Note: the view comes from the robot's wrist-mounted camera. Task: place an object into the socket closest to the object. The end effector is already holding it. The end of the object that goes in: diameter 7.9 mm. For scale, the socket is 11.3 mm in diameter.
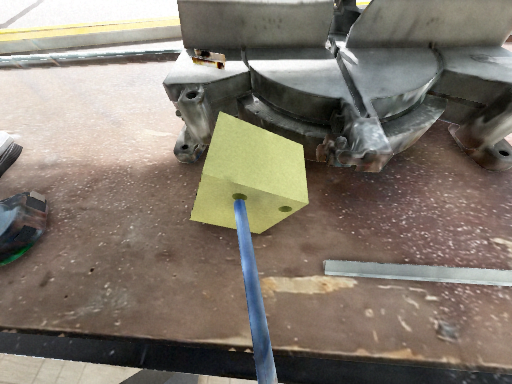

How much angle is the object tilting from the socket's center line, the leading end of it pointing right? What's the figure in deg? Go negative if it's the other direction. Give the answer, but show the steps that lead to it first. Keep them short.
Leading end at [238, 201]
50 mm back along its center line: [251, 279]
If it were straight, that would be at [227, 281]
The difference has a component of 22.2 px right
At about 1.86 px/mm, that's 22.2 / 1.86 = 11.9 mm
Its tail end leans asin(11.9 / 50) = 14° that way, so its leading end points left
So: -14
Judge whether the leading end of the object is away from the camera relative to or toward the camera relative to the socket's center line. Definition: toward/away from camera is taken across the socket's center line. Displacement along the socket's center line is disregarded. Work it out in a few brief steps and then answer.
Leading end at [238, 201], socket at [239, 197]
Gap along the axis ≈ 4.7 mm
Pushed straight in, it lands at [239, 195]
Its miss has a component of 1.8 px toward the camera
Scale that way ≈ 0.68 px/mm
Offset = 1.8 / 0.68 = 2.6 mm
So: toward
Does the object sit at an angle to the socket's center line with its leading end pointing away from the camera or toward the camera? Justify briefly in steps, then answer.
If it were straight, the object would be seen about 63° from end-on
It's seen about 56° from end-on
Its tail end leans 63 - 56 = 7° toward the camera, so its leading end points away from the camera
So: away
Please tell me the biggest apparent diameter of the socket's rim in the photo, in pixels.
16 px
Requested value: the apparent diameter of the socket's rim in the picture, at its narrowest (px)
7 px
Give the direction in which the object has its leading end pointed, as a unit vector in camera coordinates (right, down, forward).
[-0.19, -0.79, 0.58]
